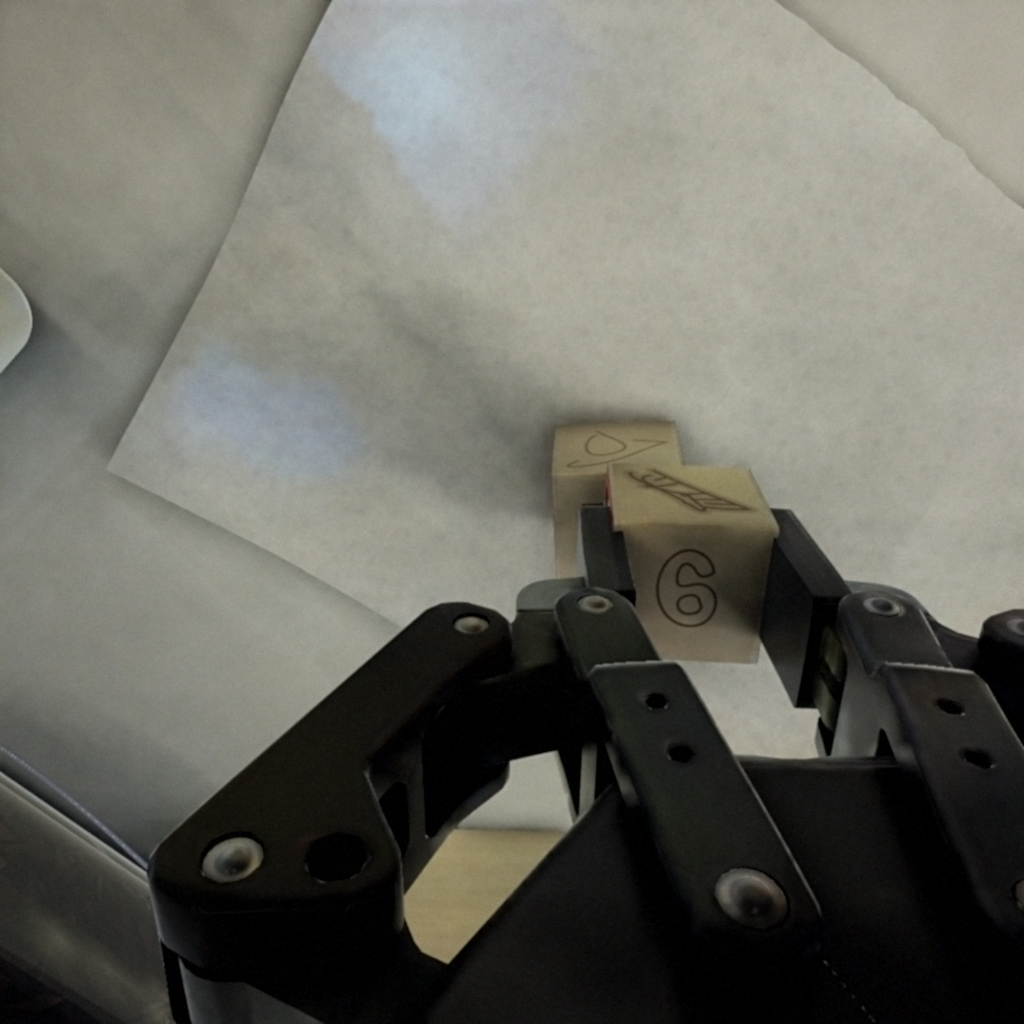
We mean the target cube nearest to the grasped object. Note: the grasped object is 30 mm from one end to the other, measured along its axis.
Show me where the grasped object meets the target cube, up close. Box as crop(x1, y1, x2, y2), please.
crop(470, 310, 880, 720)
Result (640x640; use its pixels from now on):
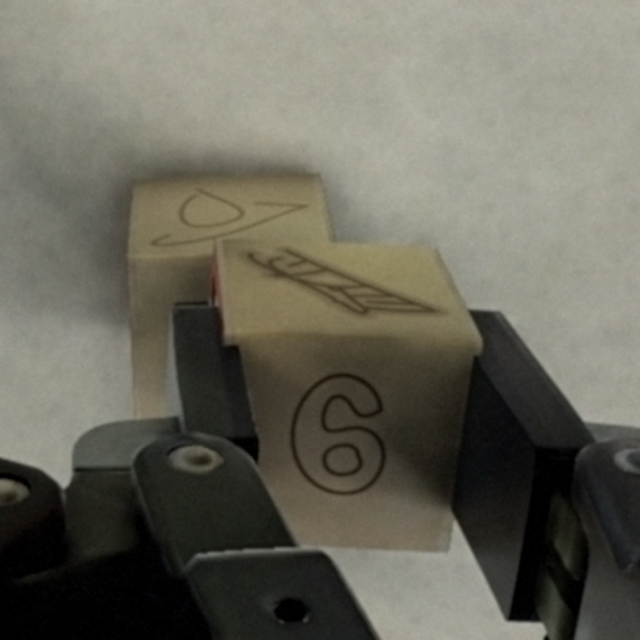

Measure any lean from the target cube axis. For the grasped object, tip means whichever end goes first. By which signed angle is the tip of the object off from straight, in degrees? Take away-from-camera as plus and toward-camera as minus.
+3°

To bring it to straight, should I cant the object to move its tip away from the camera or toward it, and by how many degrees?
Tip toward the camera, 3°

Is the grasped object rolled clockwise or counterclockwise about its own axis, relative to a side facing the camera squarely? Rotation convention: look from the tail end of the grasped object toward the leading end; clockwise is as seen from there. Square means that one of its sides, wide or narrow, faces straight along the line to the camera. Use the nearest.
Clockwise

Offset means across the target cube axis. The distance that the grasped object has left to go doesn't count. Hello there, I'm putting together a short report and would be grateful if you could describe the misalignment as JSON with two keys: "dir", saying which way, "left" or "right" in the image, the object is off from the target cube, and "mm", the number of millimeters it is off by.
{"dir": "right", "mm": 11}

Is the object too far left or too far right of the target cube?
right

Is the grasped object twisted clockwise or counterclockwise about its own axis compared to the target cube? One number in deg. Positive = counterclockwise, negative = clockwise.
-5

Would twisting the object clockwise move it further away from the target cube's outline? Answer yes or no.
Yes

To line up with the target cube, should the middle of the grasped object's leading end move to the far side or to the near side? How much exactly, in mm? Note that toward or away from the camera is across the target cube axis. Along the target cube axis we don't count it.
Far side, 3 mm

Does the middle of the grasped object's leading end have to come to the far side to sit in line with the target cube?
Yes
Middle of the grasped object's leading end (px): [313, 339]
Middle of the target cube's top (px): [232, 345]
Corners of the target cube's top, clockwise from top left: [125, 256], [339, 250], [333, 429], [134, 432]
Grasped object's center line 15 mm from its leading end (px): [325, 389]
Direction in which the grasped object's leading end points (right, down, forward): [0.06, -0.42, 0.91]
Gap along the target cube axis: 6 mm
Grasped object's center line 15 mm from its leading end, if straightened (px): [323, 395]
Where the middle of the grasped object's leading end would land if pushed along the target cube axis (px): [309, 319]
